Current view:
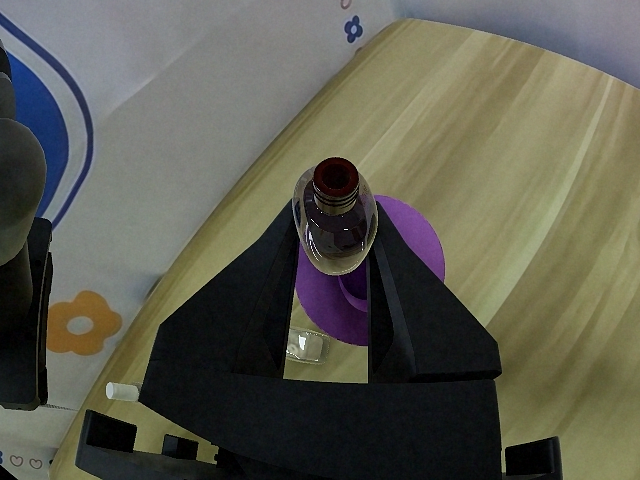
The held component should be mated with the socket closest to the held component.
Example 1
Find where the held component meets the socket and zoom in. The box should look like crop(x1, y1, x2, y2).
crop(210, 120, 430, 340)
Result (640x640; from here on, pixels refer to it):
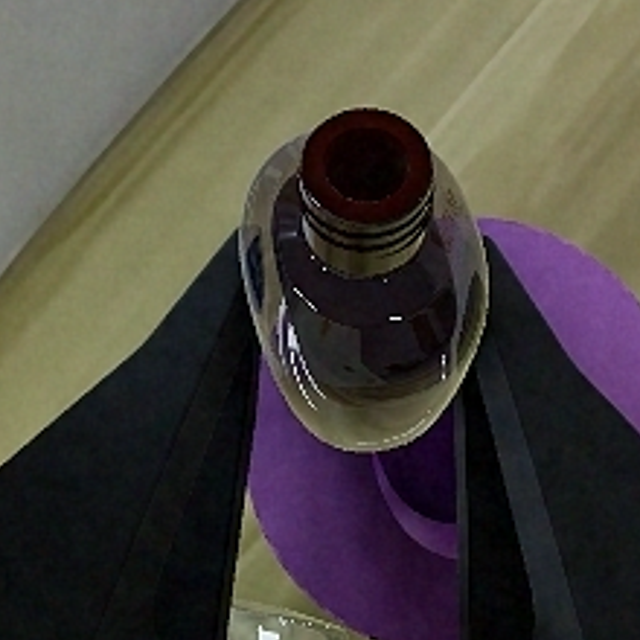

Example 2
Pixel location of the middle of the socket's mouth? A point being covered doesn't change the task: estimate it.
[468, 442]

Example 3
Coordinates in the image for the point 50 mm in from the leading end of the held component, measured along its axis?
[366, 175]

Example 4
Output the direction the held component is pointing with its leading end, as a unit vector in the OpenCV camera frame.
[0.03, 0.31, 0.95]

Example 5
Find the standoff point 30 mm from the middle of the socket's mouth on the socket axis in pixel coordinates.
[493, 467]

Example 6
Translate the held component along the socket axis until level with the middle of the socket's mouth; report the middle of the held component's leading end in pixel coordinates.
[360, 345]

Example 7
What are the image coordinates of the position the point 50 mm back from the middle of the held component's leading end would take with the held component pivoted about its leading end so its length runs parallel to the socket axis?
[347, 339]

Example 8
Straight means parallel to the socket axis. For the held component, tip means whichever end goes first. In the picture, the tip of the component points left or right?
left

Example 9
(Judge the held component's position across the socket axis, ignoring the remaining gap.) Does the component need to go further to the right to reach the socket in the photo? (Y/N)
Y

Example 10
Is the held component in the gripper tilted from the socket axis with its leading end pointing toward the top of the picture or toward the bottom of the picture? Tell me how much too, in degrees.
down, 18 degrees

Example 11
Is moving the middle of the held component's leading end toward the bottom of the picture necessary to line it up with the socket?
yes
